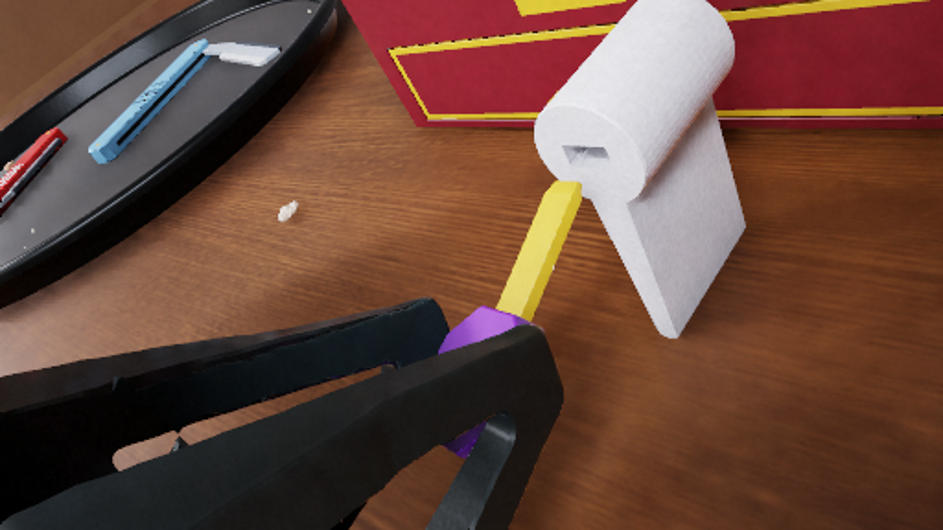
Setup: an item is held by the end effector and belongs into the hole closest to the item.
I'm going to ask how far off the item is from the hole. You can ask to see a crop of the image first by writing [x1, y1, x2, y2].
[460, 110, 680, 330]
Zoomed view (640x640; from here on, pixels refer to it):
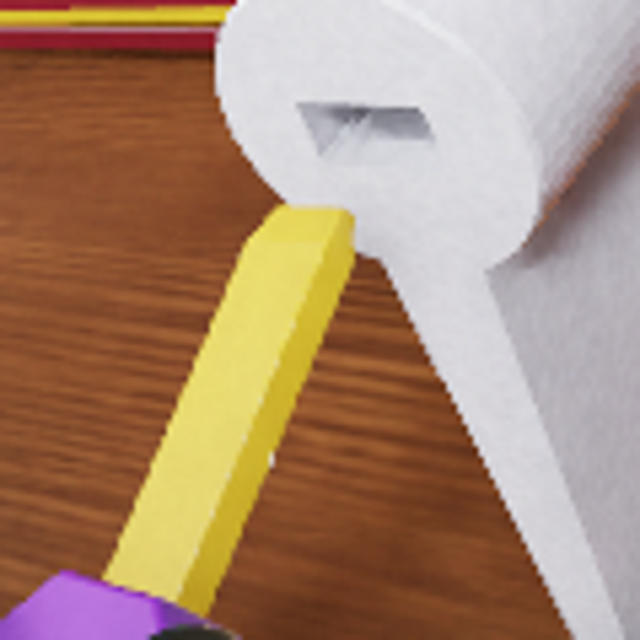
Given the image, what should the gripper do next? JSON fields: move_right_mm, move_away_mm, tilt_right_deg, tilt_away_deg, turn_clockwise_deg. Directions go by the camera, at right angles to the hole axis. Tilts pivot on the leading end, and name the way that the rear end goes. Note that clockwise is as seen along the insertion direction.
{"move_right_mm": -0.2, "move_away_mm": -0.3, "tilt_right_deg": -15, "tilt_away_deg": -17, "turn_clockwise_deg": 12}
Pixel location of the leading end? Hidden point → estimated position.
[317, 208]
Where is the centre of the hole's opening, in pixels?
[370, 136]
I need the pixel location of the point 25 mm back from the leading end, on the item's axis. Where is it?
[167, 566]
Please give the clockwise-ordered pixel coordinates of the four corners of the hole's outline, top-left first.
[294, 101], [422, 107], [449, 172], [322, 163]
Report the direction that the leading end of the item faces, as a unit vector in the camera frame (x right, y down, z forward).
[0.39, -0.91, 0.13]
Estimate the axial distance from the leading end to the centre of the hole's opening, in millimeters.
6.8 mm
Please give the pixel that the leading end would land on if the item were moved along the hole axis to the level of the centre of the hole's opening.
[371, 140]
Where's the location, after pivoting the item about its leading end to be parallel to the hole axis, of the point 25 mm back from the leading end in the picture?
[98, 486]
